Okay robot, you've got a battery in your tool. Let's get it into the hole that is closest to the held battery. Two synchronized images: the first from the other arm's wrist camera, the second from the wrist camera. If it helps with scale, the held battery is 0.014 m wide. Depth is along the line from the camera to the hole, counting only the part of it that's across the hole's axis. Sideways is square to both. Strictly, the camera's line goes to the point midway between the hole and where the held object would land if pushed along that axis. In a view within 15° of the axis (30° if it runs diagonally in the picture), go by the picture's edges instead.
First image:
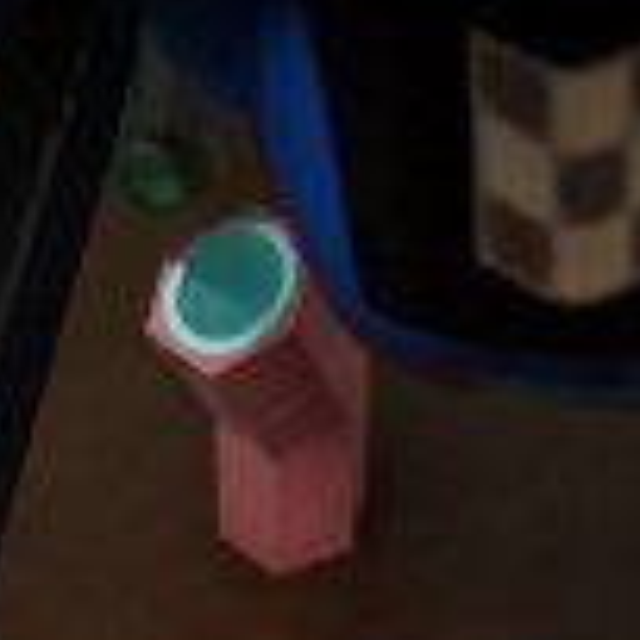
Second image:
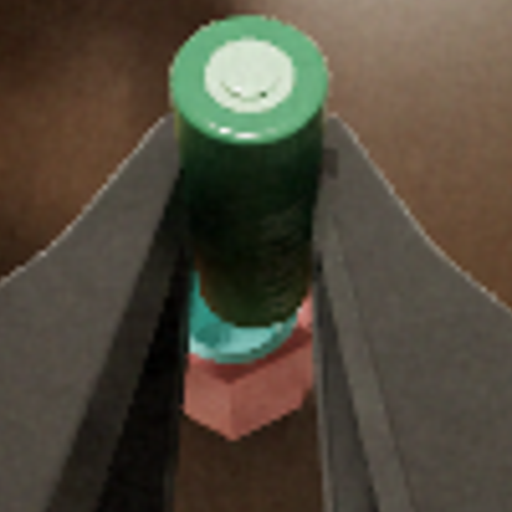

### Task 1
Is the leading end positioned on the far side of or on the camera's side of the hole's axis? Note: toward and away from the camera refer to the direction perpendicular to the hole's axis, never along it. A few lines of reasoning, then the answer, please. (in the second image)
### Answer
The second image: leading end at (254,281), hole at (231,302)
The first image: leading end at (171,173), hole at (230,284)
Let g be the gap along the axis, d the offset away from the second image's camera, and s the offset to the right in the second image
s ≈ 3.1 mm
In the second image it looks 2.7 mm out along the axis: 0.35 g + 0.94 d - 0.03 s = 2.7
In the first image it looks 17.8 mm out along the axis: 0.49 g - 0.64 d + 0.59 s = 17.8
Solving: g = 24.5 mm, d = -6.2 mm
=> Camera's side
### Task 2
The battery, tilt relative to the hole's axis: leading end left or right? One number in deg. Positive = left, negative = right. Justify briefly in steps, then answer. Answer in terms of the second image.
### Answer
Leading end at (254,281)
50 mm back along its center line: (249,70)
If it were straight, that would be at (258,69)
The difference has a component of 8.9 px left
At about 11.49 px/mm, that's 8.9 / 11.49 = 0.8 mm
Its tail end leans asin(0.8 / 50) = 1° that way, so its leading end points right
=> -1
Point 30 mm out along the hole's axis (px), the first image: (170,196)
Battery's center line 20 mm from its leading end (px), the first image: (129,106)
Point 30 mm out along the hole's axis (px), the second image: (228,220)
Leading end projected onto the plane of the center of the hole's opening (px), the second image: (253,339)
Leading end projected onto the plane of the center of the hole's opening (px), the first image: (219,244)
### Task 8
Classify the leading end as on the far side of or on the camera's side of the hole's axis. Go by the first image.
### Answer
Far side
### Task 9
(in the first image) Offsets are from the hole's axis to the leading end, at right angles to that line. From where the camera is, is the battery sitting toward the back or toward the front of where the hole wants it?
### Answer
back
